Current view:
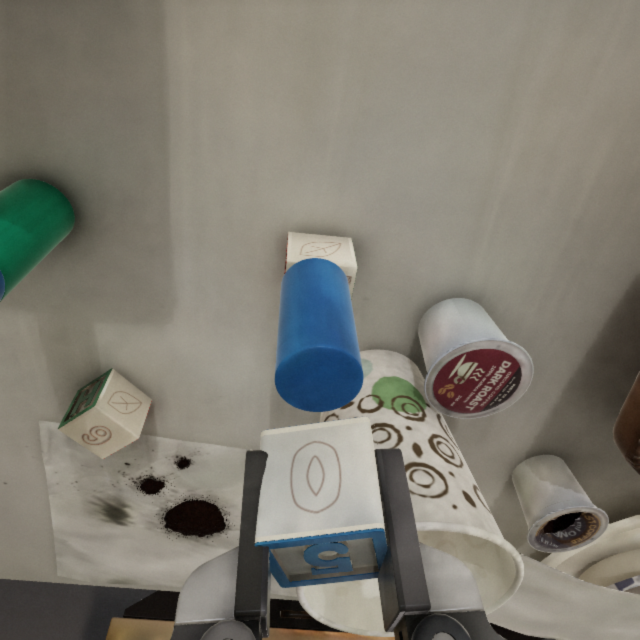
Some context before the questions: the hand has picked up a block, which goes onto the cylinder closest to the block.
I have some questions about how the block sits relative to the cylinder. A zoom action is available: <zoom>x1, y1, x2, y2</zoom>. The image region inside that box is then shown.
<zoom>130, 300, 450, 620</zoom>
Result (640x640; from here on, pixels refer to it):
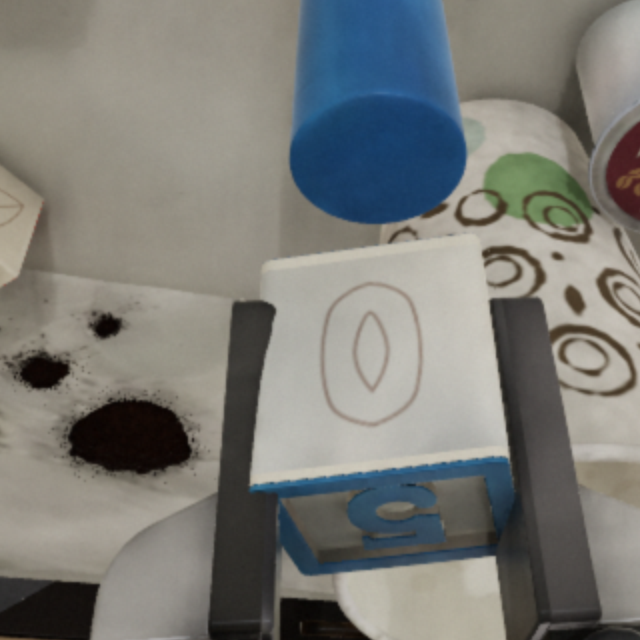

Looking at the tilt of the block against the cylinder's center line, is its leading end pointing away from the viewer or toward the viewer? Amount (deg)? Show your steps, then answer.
Leading end at (385, 304)
20 mm back along its center line: (393, 445)
If it were straight, that would be at (391, 433)
The difference has a component of 13.9 px away from the viewer
At about 4.58 px/mm, that's 13.9 / 4.58 = 3.0 mm
Its rear end leans asin(3.0 / 20) = 9° that way, so its leading end points toward the viewer
Answer: Toward, 9 degrees

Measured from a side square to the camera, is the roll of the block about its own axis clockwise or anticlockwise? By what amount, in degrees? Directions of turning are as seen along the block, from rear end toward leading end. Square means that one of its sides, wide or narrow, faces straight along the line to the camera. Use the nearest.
Anticlockwise, 8 degrees

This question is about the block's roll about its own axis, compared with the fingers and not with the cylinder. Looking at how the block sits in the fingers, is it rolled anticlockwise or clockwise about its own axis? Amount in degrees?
Anticlockwise, 12 degrees

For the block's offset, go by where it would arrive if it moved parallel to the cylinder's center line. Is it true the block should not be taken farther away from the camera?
Yes

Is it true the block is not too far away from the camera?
No

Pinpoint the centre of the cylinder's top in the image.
(378, 162)

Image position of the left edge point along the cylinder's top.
(288, 167)

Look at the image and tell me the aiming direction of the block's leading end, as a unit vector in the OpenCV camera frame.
[-0.04, -0.69, 0.72]

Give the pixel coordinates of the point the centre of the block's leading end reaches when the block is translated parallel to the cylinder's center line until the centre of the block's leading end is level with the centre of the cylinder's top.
(379, 176)
